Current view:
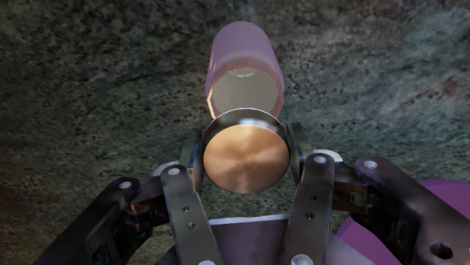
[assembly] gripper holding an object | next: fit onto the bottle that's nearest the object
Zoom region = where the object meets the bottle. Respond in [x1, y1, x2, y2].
[150, 10, 380, 240]
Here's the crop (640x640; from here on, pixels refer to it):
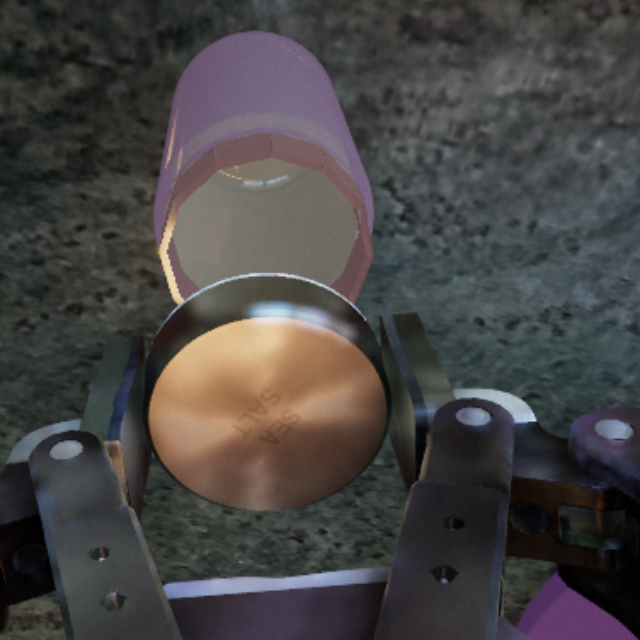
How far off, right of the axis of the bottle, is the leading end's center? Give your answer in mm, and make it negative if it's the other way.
-2.2
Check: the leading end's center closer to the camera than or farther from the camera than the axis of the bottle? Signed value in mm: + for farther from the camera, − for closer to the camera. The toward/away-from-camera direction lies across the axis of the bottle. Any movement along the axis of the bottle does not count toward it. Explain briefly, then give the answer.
Leading end at [263, 376], bottle at [266, 253]
Gap along the axis ≈ 3.7 mm
Pushed straight on, it lands at [263, 366]
Its miss has a component of 112.2 px farther from the camera
Scale that way ≈ 4.73 px/mm
Offset = 112.2 / 4.73 = 23.7 mm
Final answer: 23.7
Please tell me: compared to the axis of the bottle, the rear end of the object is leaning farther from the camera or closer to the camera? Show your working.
If it were straight, the object would be seen about 32° from end-on
It's seen about 34° from end-on
Its rear end leans 34 - 32 = 2° farther from the camera, so its leading end points closer to the camera
Final answer: farther
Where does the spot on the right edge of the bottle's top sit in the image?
[373, 245]
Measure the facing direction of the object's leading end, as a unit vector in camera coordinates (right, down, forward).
[-0.03, -0.52, 0.85]
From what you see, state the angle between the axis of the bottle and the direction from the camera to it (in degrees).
25 deg
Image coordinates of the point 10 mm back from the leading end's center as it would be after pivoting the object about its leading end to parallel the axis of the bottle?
[265, 406]
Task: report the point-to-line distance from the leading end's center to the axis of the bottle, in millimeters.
23.8 mm
